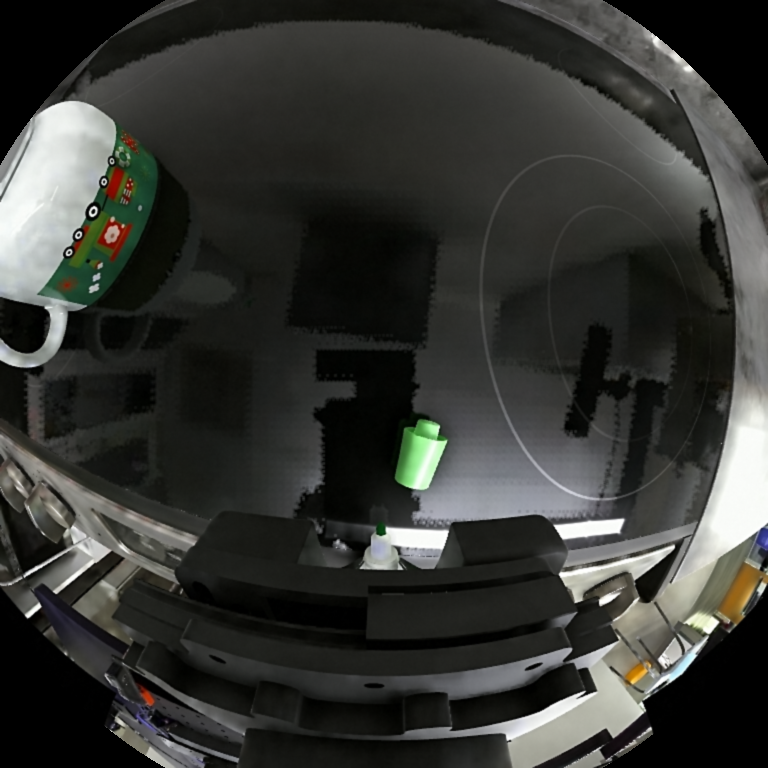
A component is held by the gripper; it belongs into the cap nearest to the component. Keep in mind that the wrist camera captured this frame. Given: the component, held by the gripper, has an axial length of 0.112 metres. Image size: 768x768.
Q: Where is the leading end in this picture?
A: (380, 522)
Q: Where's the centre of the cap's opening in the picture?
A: (411, 481)
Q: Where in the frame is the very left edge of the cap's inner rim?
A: (396, 477)
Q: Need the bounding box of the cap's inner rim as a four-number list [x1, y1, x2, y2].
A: [396, 475, 427, 488]
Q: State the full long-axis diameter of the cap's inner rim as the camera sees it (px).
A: 32 px
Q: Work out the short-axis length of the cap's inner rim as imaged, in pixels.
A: 11 px
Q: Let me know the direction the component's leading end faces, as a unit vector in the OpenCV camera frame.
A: [0.00, -0.98, -0.20]
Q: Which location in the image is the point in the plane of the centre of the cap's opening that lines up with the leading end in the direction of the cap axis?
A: (392, 482)
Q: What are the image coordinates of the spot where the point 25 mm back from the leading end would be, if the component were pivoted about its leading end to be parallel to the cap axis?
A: (367, 564)
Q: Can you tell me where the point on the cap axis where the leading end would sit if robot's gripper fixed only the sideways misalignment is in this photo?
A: (399, 520)
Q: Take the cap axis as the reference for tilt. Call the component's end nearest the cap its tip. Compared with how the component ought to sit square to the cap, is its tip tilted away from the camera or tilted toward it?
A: Toward it
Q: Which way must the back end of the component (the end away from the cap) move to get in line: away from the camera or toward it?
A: Toward it
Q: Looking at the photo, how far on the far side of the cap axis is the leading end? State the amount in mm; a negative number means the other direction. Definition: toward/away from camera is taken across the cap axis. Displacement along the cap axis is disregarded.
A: -7
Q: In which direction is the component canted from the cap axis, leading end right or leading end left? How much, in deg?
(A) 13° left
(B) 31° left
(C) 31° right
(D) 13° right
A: A
